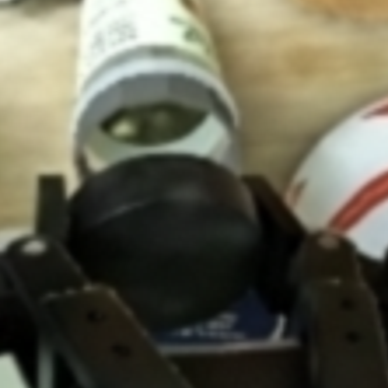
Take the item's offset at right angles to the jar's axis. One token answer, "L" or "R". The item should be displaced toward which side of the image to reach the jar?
R
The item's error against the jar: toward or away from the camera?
Away
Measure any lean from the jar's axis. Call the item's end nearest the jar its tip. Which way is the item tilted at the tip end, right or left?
Left
